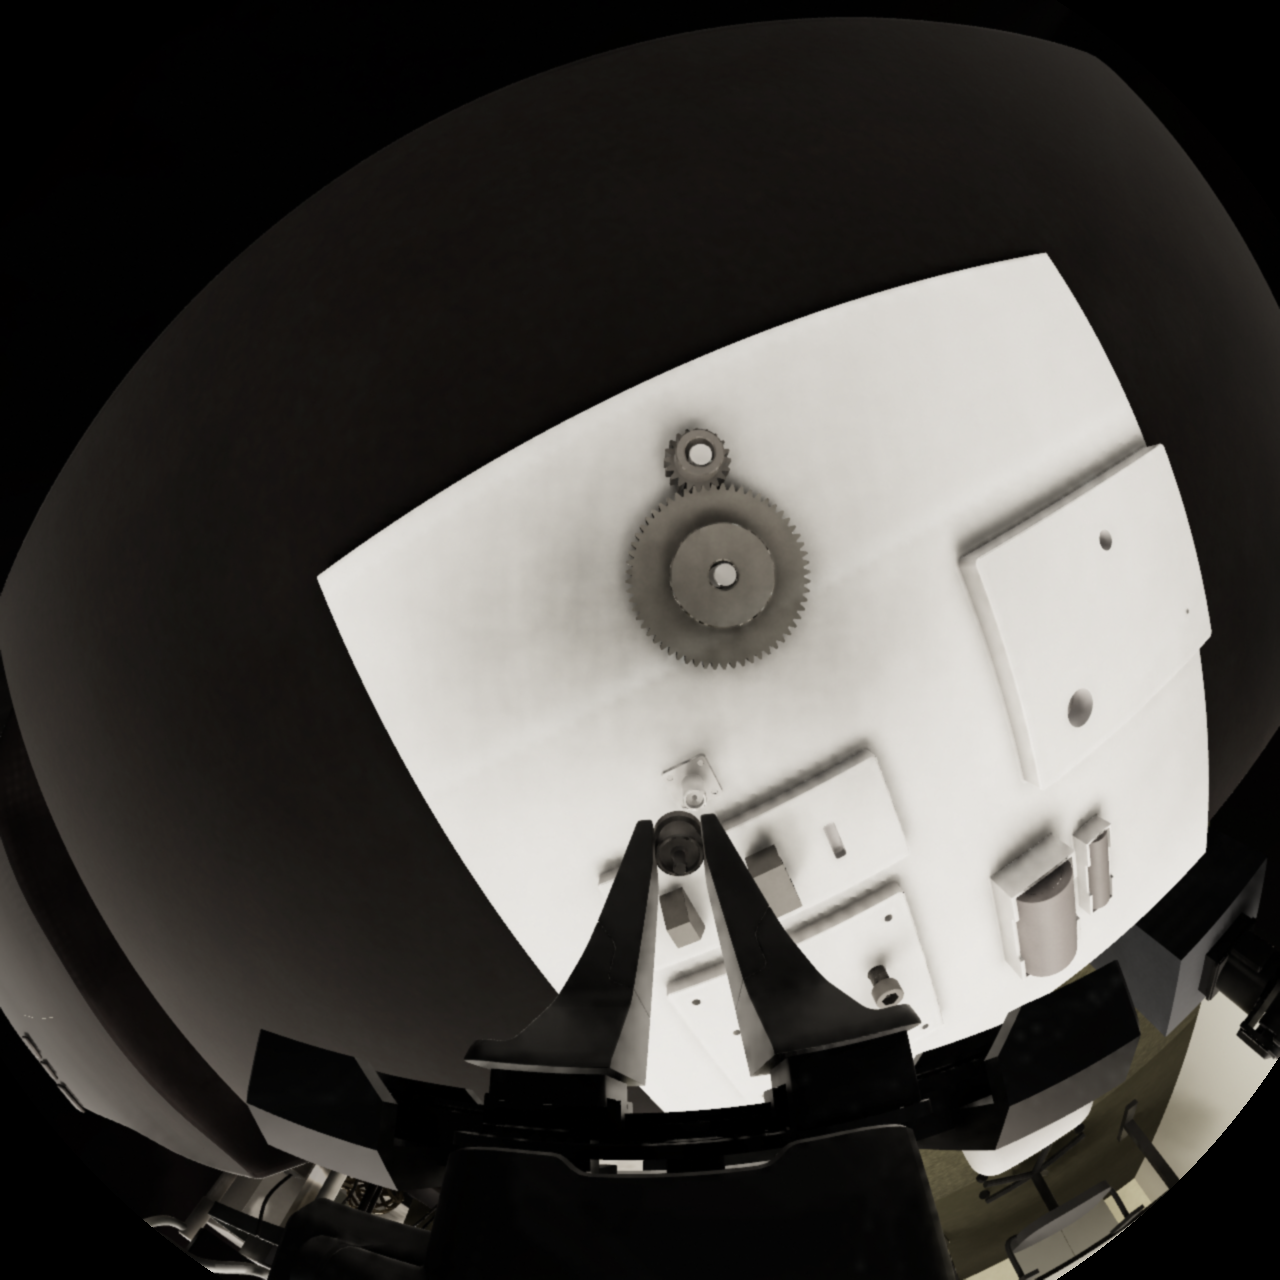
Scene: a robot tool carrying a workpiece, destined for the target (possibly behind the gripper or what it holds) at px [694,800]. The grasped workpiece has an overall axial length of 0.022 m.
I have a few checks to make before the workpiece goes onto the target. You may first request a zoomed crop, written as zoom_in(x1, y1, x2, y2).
zoom_in(620, 760, 750, 890)
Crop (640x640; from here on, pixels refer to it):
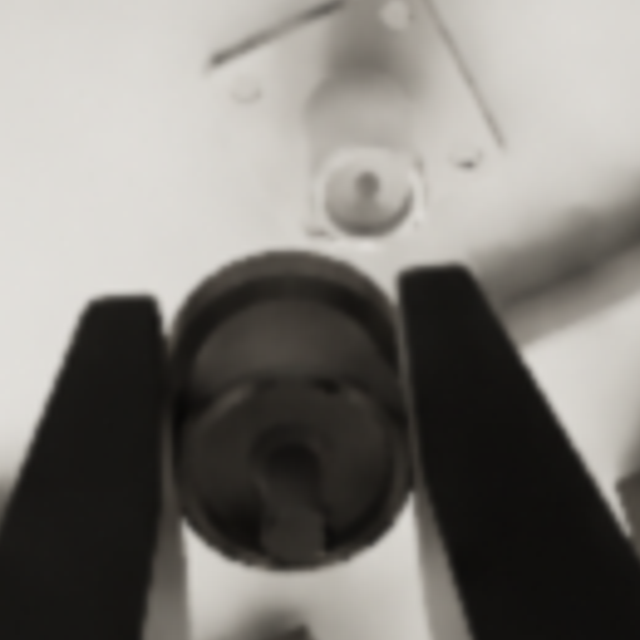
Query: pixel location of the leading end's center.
[286, 355]
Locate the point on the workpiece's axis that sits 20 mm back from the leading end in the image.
[295, 518]
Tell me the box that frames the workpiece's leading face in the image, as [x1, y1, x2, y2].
[164, 246, 407, 459]
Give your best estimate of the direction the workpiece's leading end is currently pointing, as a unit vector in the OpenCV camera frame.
[0.04, -0.10, 0.99]
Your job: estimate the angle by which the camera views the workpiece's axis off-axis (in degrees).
26.7°
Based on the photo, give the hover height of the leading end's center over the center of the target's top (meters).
0.025 m
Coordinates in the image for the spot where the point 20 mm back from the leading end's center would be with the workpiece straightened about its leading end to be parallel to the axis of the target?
[296, 516]
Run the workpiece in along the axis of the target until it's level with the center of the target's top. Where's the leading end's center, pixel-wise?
[276, 200]
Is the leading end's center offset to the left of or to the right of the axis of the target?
Left
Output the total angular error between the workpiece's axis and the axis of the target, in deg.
0.4°
